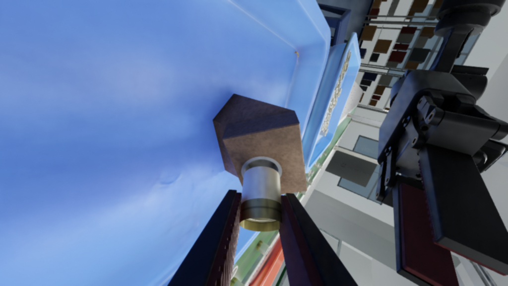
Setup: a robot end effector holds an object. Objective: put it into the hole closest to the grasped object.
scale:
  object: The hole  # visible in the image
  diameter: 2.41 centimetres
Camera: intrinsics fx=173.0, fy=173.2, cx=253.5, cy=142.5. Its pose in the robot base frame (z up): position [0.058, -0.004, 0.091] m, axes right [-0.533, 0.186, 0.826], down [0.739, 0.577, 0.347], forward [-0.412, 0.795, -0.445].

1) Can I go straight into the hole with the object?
No. Tilt the object's tail end 14° to the near side, pivoting on its leading end. Move the object 5.8 mm to the far side. Then slide it straight in.
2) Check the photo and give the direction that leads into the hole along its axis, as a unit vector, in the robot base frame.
[-0.77, 0.33, -0.54]
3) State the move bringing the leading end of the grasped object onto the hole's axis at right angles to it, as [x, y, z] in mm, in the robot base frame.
[2.1, 5.4, 0.3]
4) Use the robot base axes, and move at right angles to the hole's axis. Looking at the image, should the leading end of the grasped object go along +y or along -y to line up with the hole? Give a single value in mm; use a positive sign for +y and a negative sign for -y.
5.4
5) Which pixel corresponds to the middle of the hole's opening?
(261, 172)
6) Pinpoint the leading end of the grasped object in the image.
(261, 176)
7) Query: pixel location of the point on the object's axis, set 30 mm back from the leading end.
(261, 225)
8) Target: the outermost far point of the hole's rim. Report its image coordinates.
(261, 184)
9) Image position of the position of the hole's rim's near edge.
(261, 159)
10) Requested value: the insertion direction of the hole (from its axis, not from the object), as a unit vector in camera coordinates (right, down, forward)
[0.02, -0.57, 0.82]
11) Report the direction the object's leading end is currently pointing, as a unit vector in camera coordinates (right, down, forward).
[0.04, -0.74, 0.67]
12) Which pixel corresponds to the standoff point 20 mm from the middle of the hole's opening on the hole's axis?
(261, 195)
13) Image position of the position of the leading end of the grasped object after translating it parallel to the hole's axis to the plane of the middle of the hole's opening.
(261, 166)
